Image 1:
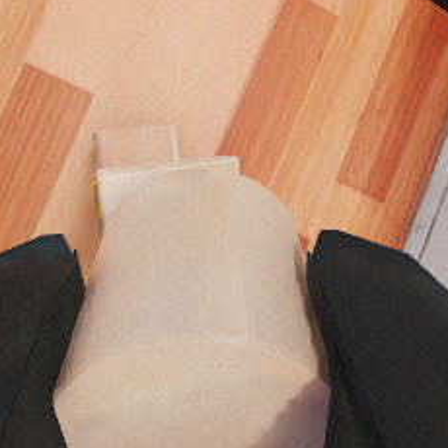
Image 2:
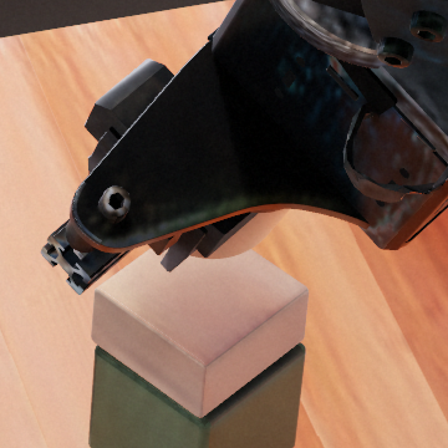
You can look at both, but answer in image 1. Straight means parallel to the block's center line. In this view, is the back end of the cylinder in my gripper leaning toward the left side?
Yes

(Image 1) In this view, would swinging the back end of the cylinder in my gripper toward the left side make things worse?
Yes

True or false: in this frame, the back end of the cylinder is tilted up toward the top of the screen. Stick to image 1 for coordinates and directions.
False

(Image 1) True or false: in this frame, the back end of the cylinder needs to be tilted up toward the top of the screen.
True
